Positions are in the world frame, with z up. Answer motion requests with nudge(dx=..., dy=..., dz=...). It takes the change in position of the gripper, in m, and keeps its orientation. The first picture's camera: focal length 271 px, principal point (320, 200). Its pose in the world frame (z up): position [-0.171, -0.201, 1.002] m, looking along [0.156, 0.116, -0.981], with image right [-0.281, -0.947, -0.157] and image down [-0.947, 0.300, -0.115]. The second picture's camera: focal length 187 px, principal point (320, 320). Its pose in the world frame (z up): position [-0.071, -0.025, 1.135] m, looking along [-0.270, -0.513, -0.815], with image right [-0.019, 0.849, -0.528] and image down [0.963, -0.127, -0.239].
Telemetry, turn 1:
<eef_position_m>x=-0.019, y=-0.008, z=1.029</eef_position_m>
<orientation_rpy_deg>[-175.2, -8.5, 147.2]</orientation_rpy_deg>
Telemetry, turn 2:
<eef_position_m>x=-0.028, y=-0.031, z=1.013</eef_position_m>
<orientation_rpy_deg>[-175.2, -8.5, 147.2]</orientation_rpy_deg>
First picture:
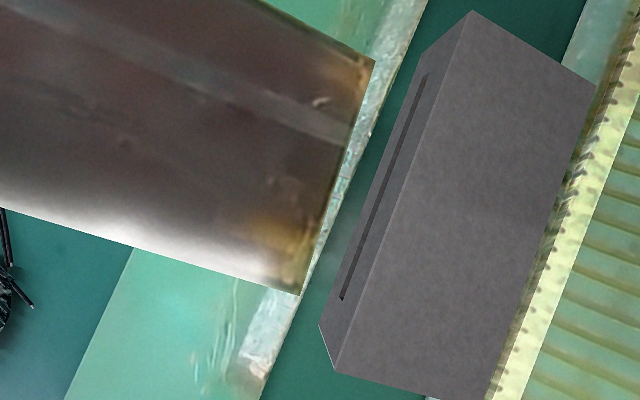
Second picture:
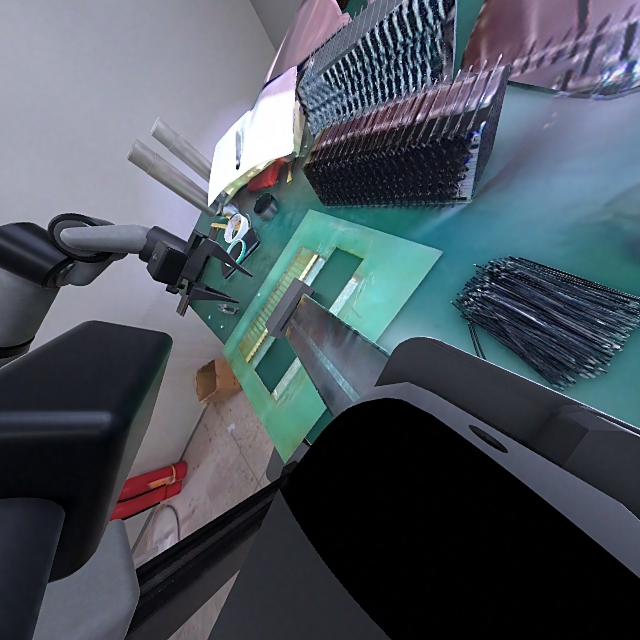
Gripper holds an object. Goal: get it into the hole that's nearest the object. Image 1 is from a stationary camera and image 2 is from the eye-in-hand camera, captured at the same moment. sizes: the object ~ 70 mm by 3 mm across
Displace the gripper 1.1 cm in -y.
nudge(dx=0.000, dy=-0.011, dz=0.000)
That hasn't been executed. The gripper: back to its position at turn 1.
nudge(dx=0.009, dy=0.023, dz=0.016)
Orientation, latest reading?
[-175.2, -8.5, 147.2]
